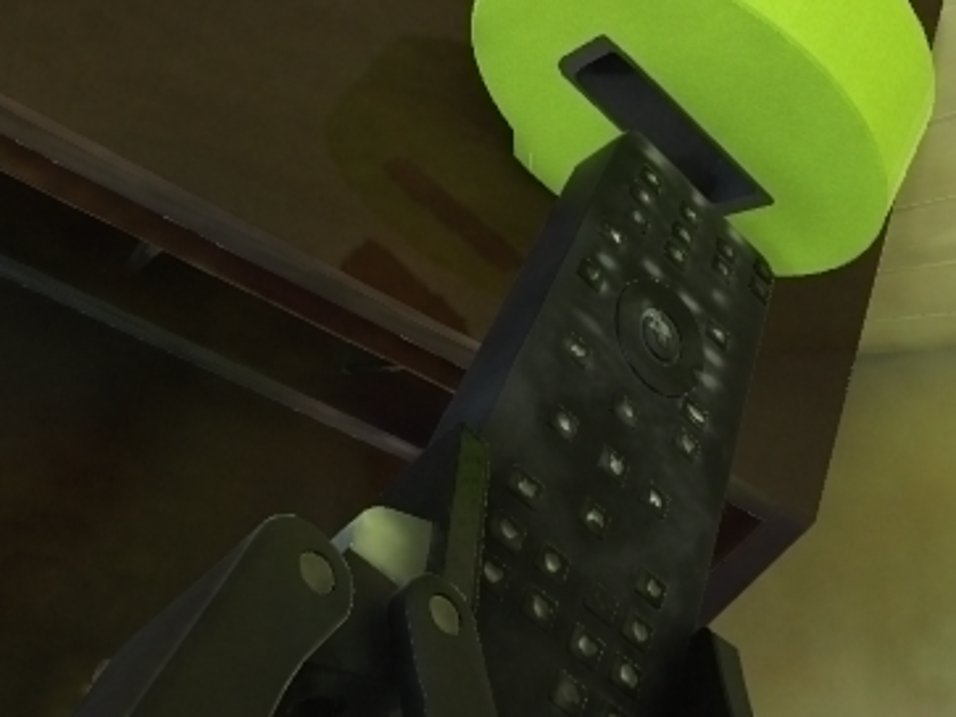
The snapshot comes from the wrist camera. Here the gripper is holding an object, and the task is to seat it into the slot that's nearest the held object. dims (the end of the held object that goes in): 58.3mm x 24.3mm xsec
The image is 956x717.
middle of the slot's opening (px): (663, 132)
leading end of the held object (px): (676, 214)
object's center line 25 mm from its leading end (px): (653, 278)
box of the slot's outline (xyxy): [568, 48, 760, 206]
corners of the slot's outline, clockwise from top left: (568, 74), (615, 48), (760, 192), (705, 206)
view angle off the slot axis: 58°
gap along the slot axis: 26 mm
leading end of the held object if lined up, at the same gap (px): (620, 199)
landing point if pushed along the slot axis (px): (718, 144)
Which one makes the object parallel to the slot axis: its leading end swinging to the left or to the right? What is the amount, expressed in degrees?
right, 6°
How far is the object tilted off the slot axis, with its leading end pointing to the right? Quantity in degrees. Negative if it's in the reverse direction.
-6
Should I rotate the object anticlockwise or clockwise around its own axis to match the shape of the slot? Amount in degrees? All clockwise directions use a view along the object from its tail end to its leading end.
0°
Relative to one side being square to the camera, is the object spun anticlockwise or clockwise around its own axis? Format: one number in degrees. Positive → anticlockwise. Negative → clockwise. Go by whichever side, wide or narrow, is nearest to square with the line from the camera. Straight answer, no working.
-31
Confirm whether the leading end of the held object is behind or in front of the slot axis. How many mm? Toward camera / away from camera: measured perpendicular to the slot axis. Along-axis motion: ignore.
in front, 10 mm
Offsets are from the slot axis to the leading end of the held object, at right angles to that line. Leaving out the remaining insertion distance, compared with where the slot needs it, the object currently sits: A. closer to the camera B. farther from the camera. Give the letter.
A
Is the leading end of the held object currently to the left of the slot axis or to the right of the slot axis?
right
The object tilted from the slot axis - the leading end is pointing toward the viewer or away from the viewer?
away
